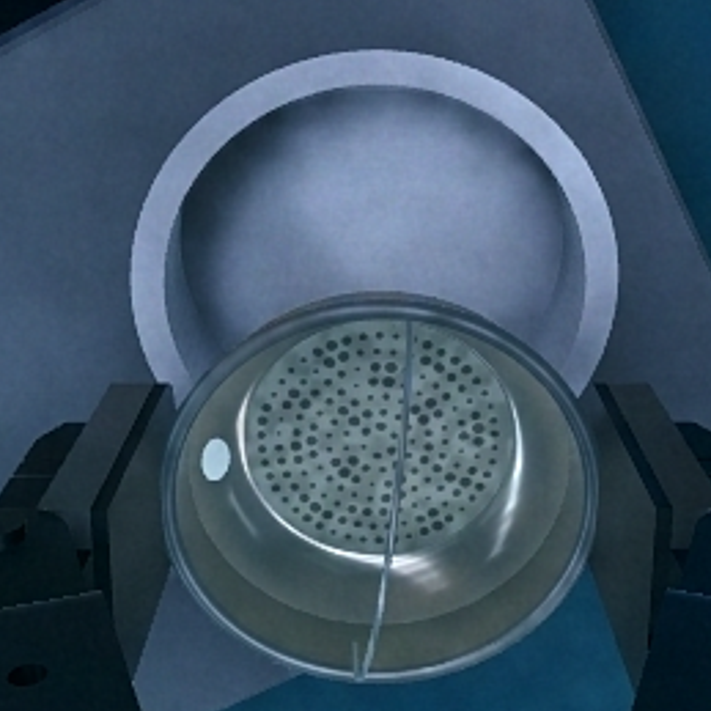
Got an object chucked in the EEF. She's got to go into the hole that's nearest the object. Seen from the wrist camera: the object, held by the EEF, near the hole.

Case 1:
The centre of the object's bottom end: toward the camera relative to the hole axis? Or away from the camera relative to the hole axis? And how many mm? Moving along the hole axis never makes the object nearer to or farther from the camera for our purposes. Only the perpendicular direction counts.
Away, 12.6 mm
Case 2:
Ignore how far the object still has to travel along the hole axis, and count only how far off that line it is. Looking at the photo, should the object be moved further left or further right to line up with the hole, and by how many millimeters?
Further right, 0.9 mm
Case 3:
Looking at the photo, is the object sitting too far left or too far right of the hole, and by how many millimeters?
Too far left, 0.9 mm
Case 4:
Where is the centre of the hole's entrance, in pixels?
(376,291)
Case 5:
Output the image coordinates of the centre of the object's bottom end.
(379,440)
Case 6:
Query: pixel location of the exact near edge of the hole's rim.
(363,84)
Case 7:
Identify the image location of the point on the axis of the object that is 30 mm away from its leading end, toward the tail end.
(382,586)
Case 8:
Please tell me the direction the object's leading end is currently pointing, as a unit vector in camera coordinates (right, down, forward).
[-0.02, -0.37, 0.93]
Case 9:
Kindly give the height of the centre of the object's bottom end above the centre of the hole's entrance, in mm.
18.4 mm
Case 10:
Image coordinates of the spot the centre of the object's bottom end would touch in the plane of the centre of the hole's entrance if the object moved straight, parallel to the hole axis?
(375,375)
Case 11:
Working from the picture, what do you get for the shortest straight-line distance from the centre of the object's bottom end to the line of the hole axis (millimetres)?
12.6 mm
